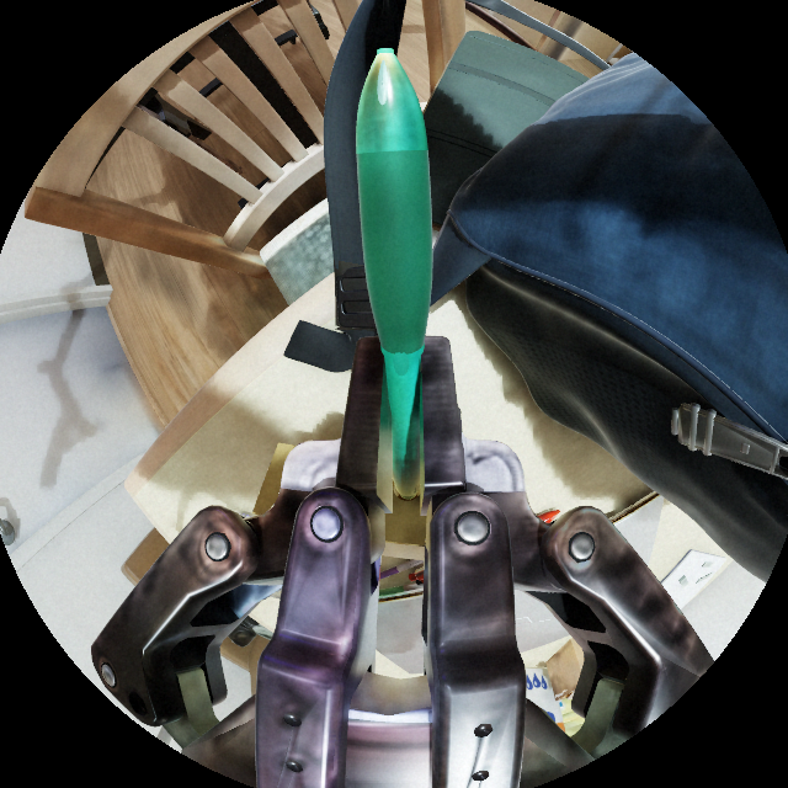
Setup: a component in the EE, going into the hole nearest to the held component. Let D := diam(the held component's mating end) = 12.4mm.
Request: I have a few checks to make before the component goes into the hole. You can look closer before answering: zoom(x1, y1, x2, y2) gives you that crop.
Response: zoom(350, 420, 480, 550)
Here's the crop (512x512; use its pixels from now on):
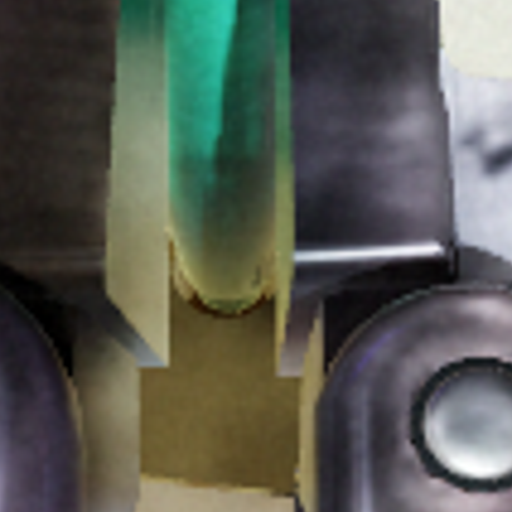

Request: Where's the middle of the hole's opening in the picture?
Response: (227, 267)

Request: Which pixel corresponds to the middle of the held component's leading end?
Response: (229, 284)

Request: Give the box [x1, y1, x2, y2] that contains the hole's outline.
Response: [172, 218, 281, 317]

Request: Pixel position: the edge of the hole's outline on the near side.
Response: (228, 318)

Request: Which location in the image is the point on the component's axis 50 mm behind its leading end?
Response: (221, 53)

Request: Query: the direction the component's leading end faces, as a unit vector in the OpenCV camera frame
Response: [0.05, 0.66, 0.75]

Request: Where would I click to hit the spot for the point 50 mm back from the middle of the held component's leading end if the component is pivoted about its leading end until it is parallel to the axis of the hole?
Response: (224, 54)

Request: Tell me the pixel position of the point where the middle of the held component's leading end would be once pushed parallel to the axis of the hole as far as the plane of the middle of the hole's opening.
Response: (229, 295)

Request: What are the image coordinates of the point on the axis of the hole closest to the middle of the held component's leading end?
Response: (226, 255)

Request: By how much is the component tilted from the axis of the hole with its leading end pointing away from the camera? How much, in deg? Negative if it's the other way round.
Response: 0

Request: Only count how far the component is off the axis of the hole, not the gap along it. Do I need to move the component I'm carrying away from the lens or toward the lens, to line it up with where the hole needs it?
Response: I need to move it away from the lens.

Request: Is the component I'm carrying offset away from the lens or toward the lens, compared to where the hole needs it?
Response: It's offset toward the lens.
